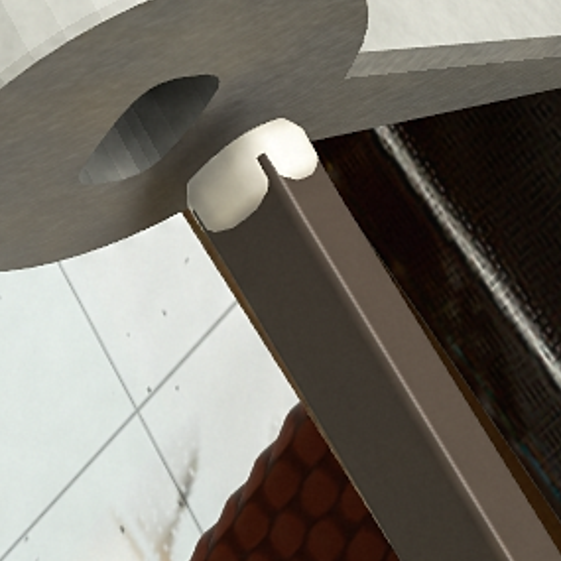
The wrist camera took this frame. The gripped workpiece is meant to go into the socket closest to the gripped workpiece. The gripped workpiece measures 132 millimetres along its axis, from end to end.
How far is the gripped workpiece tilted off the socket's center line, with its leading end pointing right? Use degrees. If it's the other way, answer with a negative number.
-1
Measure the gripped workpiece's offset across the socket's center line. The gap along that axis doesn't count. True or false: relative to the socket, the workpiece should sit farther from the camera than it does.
False
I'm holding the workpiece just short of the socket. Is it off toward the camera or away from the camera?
It's off away from the camera.
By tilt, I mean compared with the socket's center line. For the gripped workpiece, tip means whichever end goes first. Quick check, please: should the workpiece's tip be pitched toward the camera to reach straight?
No
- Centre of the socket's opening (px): x=148, y=131
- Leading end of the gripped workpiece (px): x=231, y=148
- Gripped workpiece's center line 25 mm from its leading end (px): x=444, y=499
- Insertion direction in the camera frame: [-0.47, -0.79, 0.38]
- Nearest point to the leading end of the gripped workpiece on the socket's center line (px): x=170, y=169
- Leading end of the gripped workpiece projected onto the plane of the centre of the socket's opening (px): x=210, y=110
